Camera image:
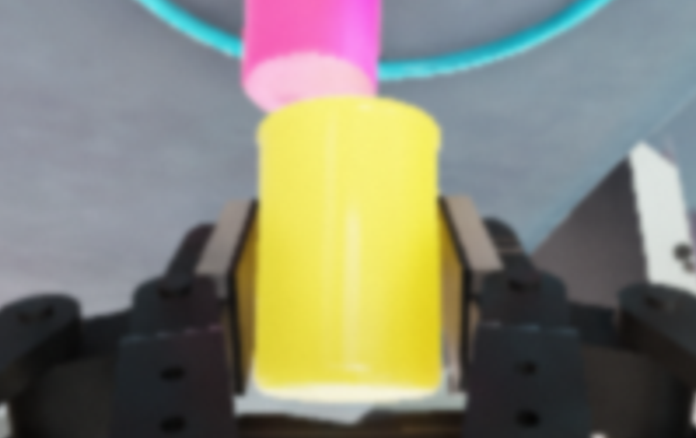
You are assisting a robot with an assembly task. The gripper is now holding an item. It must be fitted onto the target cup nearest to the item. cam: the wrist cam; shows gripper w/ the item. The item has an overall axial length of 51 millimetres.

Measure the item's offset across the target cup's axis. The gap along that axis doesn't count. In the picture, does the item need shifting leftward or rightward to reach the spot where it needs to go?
It needs shifting leftward.
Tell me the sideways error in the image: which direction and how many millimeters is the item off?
Right, 8 mm
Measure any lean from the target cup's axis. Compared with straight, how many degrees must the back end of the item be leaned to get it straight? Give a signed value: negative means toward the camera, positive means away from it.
-3.8°
